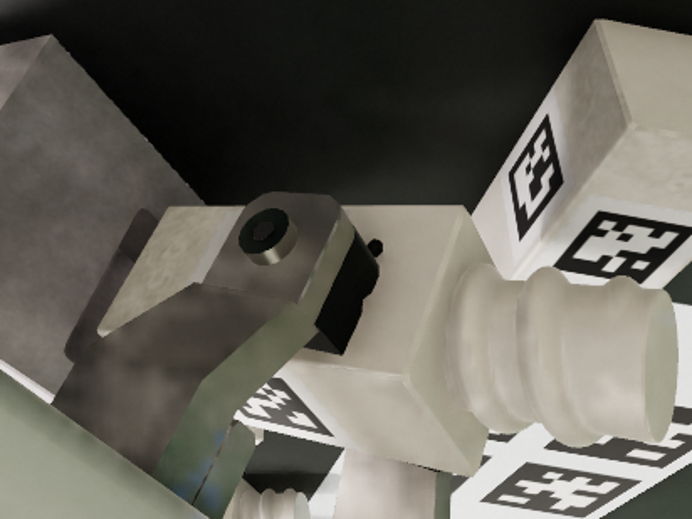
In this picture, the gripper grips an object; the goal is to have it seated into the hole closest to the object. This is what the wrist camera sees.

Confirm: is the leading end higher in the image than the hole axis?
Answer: yes
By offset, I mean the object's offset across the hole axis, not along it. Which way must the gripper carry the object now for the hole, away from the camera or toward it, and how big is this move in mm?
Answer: Toward the camera, 2.0 mm.
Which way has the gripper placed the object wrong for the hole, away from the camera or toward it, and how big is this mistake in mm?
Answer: Away from the camera, 2.0 mm.
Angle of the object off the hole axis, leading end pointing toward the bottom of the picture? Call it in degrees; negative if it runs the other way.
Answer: 1
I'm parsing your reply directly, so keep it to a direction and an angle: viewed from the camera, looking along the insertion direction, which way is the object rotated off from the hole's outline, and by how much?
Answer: clockwise 4°
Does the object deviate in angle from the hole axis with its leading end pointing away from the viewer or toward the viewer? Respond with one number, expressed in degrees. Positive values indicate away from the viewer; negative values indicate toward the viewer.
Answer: 0
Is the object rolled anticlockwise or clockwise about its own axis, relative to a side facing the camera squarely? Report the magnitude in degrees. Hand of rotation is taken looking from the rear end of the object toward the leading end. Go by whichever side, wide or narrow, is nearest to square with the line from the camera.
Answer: 29° clockwise
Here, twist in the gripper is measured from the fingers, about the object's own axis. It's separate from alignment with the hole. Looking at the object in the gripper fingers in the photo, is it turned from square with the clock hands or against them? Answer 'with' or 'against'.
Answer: with
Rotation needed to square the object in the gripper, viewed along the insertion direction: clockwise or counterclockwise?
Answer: Counterclockwise
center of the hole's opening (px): [153, 318]
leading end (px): [174, 308]
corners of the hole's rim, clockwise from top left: [141, 203], [228, 291], [165, 429], [60, 353]
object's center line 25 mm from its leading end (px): [272, 320]
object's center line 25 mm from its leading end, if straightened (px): [273, 322]
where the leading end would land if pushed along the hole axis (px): [162, 306]
